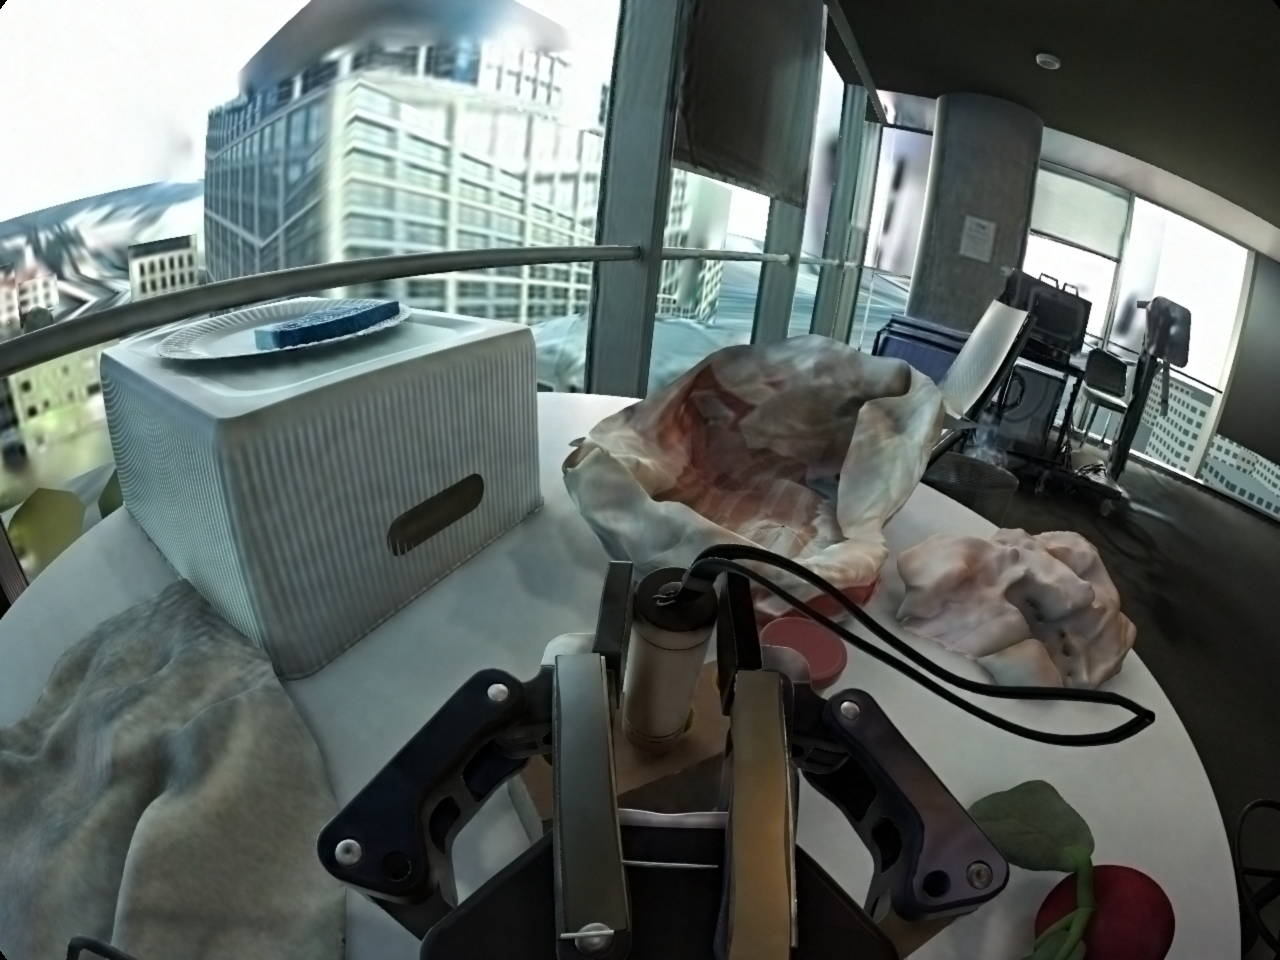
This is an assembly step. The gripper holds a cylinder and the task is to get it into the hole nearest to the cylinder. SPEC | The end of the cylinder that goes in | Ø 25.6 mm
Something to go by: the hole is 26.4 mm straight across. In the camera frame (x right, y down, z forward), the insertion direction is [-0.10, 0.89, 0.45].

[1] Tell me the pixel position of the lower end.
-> (652, 726)
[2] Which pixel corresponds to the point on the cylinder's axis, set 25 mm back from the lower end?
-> (658, 698)
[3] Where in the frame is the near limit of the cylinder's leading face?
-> (647, 753)
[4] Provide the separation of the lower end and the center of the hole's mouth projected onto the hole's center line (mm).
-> 5.4
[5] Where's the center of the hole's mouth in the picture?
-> (664, 714)
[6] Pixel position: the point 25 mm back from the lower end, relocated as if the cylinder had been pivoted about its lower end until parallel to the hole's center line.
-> (660, 687)
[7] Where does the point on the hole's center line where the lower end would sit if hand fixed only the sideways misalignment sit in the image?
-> (665, 706)
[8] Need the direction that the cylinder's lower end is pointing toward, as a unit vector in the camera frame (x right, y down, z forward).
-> [-0.06, 0.78, 0.63]
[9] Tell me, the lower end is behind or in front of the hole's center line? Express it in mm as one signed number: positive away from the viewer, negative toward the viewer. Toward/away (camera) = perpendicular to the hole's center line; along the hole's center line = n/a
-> -12.5
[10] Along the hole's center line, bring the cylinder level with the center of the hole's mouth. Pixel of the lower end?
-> (651, 734)
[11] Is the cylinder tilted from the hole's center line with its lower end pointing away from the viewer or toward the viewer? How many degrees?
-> 12° away
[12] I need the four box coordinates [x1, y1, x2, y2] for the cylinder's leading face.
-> [622, 700, 683, 753]
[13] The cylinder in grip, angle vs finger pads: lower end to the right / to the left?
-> left
